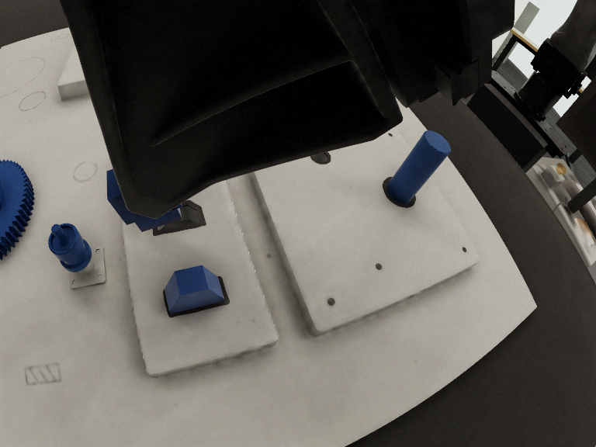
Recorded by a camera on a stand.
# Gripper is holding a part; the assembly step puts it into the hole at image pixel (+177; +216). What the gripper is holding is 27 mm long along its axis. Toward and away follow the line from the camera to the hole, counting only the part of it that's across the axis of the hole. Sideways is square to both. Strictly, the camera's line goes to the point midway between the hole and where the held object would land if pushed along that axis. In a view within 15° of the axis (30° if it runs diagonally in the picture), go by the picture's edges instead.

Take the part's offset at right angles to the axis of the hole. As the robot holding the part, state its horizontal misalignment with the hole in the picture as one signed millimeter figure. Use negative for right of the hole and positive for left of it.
+7 mm
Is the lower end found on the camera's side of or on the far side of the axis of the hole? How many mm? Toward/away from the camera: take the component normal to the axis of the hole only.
Camera's side, 7 mm
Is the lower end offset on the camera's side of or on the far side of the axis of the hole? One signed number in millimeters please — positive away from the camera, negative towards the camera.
-7
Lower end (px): x=160, y=217
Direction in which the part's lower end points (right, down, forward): [-0.09, 0.48, 0.87]
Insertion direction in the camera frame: [-0.24, 0.53, 0.82]
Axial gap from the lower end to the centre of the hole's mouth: 13 mm
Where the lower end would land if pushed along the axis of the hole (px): x=164, y=234
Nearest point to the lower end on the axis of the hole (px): x=174, y=198
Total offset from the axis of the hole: 10 mm
